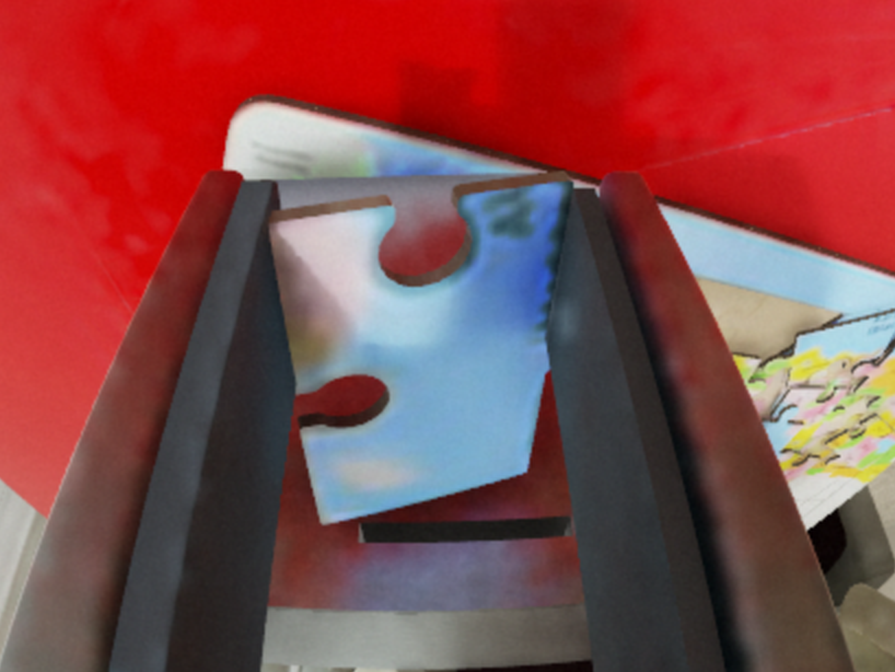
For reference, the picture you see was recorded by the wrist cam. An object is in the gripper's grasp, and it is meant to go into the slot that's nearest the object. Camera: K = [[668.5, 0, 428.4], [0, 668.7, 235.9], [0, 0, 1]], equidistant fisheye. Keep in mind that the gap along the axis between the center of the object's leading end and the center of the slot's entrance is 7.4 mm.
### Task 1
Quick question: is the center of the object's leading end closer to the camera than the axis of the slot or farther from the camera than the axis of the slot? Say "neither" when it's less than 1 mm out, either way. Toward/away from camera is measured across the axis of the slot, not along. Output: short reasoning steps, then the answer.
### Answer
Leading end at [422, 498], slot at [465, 531]
Gap along the axis ≈ 7.4 mm
Pushed straight in, it lands at [424, 520]
Its miss has a component of 11.6 px farther from the camera
Scale that way ≈ 5.96 px/mm
Offset = 11.6 / 5.96 = 1.9 mm
Answer: Farther
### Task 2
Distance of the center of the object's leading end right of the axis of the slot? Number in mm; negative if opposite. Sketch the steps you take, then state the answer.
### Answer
Leading end at [422, 498], slot at [465, 531]
Gap along the axis ≈ 7.4 mm
Pushed straight in, it lands at [424, 520]
Its miss has a component of 41.3 px left
Scale that way ≈ 6.79 px/mm
Offset = 41.3 / 6.79 = 6.1 mm
Answer: -6.1
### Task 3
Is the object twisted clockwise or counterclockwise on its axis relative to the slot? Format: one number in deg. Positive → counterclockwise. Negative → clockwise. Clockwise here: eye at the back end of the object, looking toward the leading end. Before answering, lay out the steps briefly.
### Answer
Across its leading end, its midline runs from [319, 519] to [519, 474]
Matched to the slot, that would run from [318, 495] to [526, 497]
So it's rolled about 16° counterclockwise
Answer: 16
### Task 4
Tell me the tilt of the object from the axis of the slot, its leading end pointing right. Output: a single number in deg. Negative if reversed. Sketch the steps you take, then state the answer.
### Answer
Leading end at [422, 498]
50 mm back along its center line: [433, 194]
If it were straight, that would be at [402, 215]
The difference has a component of 30.7 px right
At about 11.67 px/mm, that's 30.7 / 11.67 = 2.6 mm
Its back end leans asin(2.6 / 50) = 3° that way, so its leading end points left
Answer: -3
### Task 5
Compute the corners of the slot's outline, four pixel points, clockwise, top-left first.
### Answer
[359, 522], [570, 515], [573, 535], [358, 542]
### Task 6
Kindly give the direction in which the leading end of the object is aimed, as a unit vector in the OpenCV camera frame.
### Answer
[-0.02, 0.80, 0.60]
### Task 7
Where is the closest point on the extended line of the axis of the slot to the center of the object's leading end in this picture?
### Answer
[466, 509]
